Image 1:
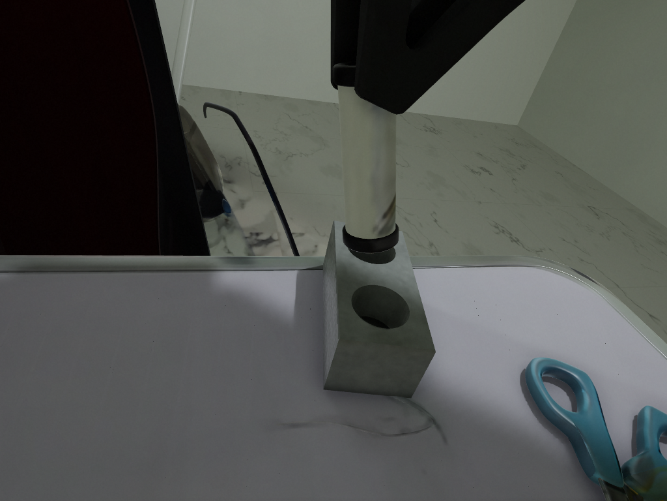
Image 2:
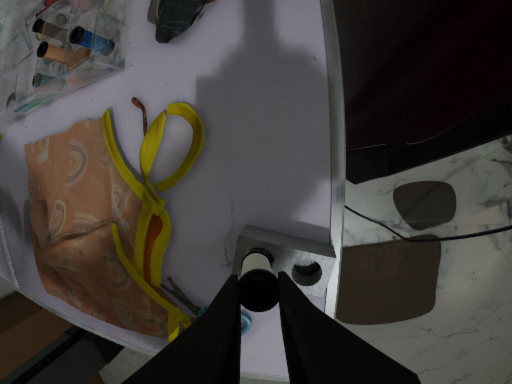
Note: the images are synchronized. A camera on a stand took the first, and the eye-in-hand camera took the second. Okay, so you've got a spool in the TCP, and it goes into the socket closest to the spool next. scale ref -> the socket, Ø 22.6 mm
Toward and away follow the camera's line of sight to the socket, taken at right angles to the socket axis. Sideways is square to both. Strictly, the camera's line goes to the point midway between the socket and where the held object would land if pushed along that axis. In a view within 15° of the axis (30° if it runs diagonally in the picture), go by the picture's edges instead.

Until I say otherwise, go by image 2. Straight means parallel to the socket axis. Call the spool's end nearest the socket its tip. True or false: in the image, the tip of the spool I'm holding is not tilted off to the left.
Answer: False

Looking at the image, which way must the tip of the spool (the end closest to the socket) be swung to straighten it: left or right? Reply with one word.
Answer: right

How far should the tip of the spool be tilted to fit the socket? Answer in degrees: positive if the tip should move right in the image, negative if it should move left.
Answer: +5.0°

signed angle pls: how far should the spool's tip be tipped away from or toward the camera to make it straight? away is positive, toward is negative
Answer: -15.9°

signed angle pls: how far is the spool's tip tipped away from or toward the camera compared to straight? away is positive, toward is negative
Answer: +15.9°

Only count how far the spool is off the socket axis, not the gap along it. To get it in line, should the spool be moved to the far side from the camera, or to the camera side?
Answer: To the far side from the camera, 10.9 mm.

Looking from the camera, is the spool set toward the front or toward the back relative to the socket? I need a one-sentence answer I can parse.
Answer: It is set toward the front.

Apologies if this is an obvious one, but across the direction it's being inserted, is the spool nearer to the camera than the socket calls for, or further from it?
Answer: nearer
